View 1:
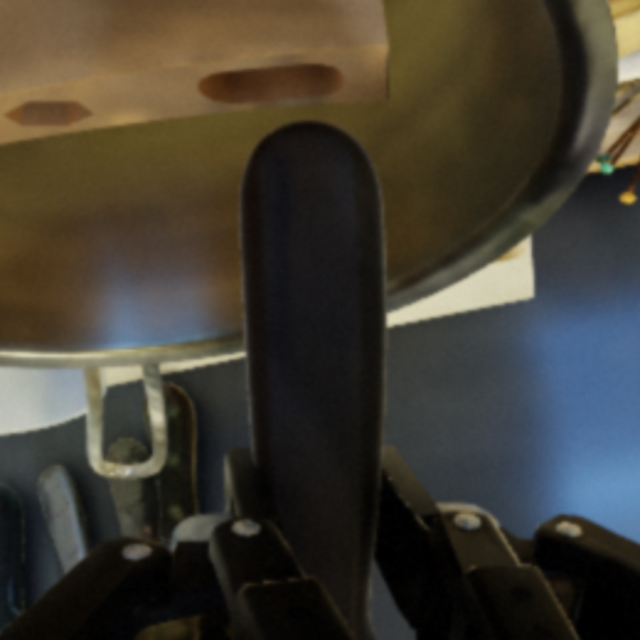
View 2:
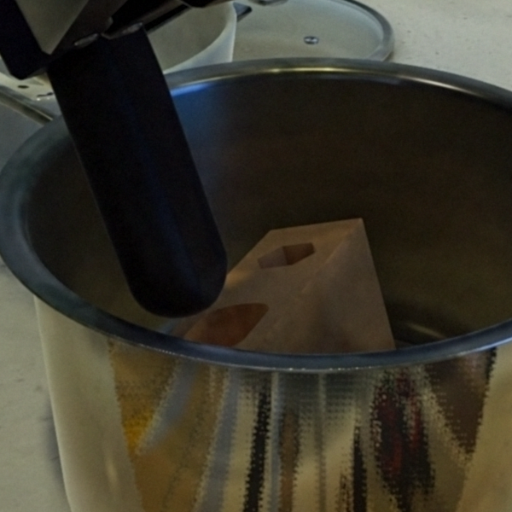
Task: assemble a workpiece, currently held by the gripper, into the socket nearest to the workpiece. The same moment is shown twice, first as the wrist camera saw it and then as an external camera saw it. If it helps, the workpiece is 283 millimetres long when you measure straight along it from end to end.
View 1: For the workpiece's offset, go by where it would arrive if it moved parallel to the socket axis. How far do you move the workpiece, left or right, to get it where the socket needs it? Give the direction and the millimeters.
6.6 mm left
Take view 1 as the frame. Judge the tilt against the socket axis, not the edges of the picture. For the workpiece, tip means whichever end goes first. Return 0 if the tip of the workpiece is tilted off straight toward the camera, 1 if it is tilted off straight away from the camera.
0
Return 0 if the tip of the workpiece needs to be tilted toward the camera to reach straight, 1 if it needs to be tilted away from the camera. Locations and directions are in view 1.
1
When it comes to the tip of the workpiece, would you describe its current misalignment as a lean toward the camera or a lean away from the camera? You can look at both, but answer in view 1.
Toward
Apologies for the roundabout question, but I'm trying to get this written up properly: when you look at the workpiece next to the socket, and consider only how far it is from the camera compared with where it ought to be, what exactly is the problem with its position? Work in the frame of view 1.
It's too far from the camera
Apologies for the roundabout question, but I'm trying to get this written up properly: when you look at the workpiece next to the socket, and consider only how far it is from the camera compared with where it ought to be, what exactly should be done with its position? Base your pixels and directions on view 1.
Move it closer to the camera
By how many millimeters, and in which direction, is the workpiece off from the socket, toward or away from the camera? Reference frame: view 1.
2.0 mm away from the camera
